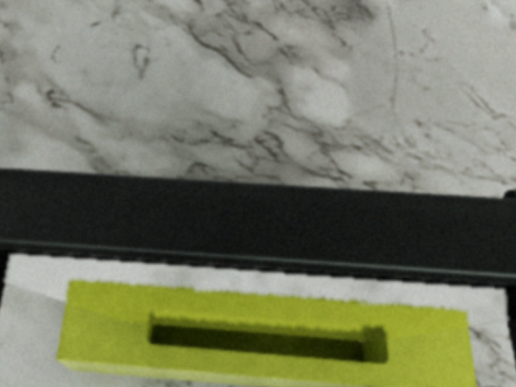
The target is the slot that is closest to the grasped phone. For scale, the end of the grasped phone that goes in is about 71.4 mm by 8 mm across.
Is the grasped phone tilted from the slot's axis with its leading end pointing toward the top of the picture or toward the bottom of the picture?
up

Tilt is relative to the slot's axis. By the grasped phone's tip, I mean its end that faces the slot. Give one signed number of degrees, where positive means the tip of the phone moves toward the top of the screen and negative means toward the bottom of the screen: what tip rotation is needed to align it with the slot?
-4

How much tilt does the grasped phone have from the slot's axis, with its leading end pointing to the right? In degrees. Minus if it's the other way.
5

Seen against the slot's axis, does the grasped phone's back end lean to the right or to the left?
left

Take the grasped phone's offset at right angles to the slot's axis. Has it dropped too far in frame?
No

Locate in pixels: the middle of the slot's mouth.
(267, 336)

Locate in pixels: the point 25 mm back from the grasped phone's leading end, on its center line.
(249, 309)

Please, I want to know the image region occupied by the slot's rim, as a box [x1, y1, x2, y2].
[146, 309, 388, 364]

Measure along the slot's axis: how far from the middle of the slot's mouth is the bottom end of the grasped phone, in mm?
Unclear when looking along the axis: about 10 to 35 mm. A side view would help.

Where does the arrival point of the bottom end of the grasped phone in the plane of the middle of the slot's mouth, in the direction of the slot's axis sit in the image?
(242, 326)
